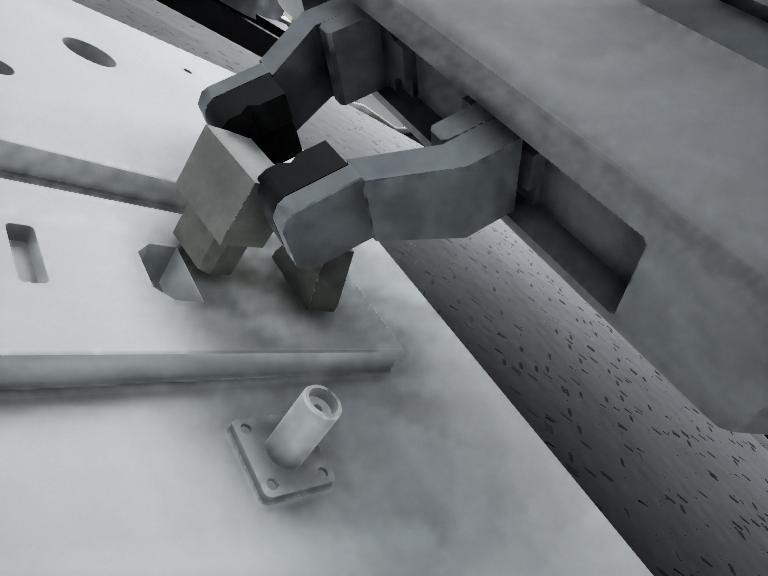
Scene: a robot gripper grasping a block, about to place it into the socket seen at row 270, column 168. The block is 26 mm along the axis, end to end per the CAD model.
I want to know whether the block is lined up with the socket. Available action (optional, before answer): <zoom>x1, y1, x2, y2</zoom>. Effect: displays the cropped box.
<zoom>60, 120, 300, 360</zoom>
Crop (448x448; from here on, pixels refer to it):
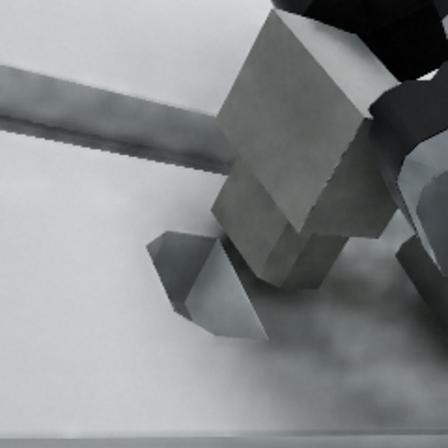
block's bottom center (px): (260, 244)
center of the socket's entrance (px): (202, 281)
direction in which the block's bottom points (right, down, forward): [-0.56, 0.73, 0.39]
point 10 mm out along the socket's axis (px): (237, 215)
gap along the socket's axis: 2.8 mm
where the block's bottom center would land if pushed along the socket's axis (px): (251, 261)
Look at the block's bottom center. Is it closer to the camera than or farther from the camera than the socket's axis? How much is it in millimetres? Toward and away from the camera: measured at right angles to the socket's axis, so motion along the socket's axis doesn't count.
9.0 mm farther
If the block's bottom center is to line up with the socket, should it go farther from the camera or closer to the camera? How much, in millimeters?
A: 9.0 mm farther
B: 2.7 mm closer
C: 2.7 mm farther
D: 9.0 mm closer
D
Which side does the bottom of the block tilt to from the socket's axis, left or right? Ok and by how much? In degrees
1° left
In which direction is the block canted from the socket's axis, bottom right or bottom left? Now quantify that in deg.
1° left
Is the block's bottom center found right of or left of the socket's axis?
right
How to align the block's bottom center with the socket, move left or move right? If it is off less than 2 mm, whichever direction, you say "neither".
left
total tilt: 1°
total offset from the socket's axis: 9.8 mm
